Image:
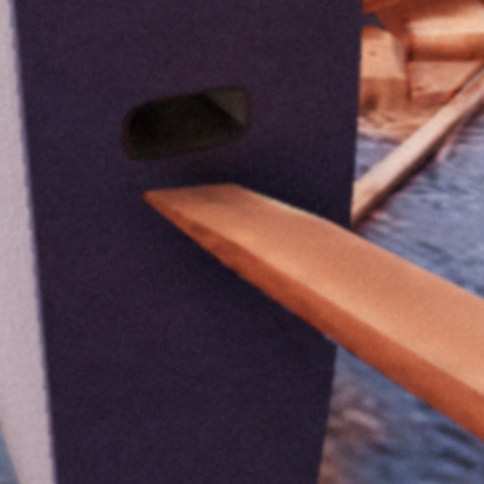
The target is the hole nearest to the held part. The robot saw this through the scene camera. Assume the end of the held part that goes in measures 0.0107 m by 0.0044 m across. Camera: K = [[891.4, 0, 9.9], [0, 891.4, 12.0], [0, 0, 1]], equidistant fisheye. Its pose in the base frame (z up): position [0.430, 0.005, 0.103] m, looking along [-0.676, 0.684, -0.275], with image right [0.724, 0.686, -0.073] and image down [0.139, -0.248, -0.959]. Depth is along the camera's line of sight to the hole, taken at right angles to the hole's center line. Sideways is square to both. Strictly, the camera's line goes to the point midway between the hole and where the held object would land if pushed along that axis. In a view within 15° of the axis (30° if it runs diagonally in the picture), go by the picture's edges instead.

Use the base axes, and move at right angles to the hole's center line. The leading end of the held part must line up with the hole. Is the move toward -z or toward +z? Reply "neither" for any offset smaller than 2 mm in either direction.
+z
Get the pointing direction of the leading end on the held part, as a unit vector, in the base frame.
[-0.91, 0.41, -0.06]
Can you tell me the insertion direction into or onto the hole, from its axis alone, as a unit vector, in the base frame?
[-0.83, 0.56, 0.00]
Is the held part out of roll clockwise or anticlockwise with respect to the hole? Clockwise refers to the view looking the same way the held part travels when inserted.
Clockwise
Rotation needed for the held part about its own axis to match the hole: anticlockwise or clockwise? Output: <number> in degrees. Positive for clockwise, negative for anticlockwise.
-12
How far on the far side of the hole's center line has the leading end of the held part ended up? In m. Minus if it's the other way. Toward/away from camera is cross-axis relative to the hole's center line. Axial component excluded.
0.004
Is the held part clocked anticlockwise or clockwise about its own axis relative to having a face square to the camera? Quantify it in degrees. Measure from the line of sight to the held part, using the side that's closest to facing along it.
Anticlockwise, 30 degrees
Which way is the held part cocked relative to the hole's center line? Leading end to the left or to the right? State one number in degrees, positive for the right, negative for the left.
-10
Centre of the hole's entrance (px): (188,123)
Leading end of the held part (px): (190,190)
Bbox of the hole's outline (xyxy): [129, 90, 244, 155]
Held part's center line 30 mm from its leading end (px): (422,334)
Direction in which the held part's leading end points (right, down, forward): [-0.37, -0.17, 0.91]
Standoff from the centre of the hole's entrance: 0.002 m
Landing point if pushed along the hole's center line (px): (181,181)
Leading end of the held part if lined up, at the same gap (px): (197,131)
